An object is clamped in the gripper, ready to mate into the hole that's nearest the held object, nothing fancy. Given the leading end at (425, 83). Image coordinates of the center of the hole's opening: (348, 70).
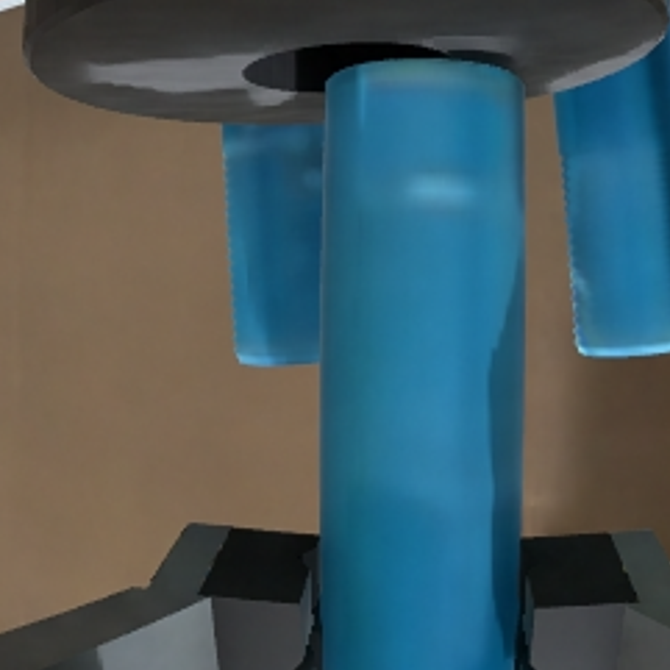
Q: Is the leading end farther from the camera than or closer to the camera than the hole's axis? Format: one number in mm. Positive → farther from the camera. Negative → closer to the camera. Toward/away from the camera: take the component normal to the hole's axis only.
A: 2.5
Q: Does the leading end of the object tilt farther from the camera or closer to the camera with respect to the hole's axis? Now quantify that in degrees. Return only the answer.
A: farther, 1 degree
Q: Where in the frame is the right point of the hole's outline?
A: (453, 63)
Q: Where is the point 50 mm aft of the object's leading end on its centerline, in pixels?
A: (420, 540)
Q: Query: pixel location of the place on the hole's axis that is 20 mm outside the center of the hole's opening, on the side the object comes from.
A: (360, 259)
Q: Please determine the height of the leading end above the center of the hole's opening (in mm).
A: 1.4 mm
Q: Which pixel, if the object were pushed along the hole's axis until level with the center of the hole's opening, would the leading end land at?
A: (424, 70)
